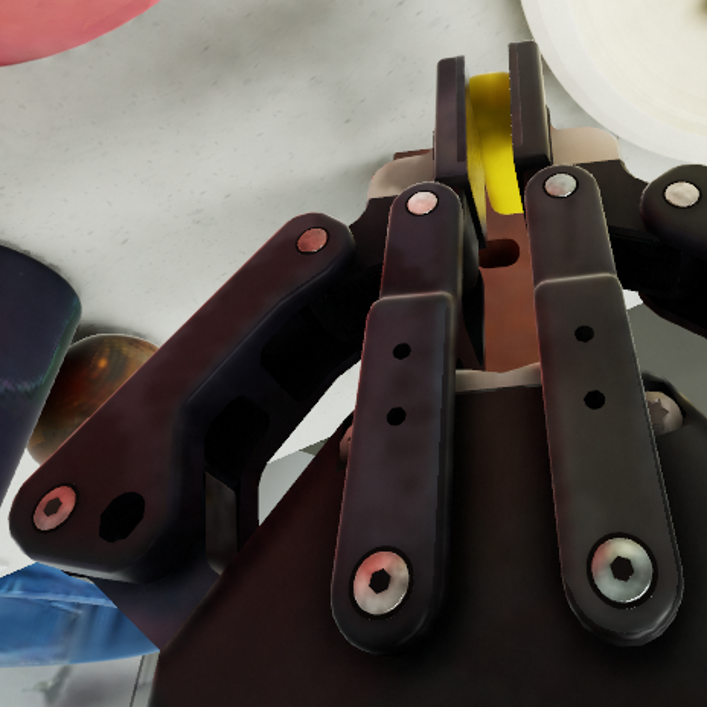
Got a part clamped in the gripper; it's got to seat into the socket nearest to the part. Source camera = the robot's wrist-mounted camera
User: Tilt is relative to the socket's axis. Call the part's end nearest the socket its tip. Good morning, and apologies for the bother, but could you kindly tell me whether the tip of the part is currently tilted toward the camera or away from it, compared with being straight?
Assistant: Away

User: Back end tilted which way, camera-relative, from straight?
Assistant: Toward the camera.

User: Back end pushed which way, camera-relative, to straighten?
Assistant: Away from the camera.

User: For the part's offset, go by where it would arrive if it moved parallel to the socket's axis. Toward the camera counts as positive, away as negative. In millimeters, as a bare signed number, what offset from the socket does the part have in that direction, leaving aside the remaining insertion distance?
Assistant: -1.7

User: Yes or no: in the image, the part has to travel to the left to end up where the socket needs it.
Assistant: Yes

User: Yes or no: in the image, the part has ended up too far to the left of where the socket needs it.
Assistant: No

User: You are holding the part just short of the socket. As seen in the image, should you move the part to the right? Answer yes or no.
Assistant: No
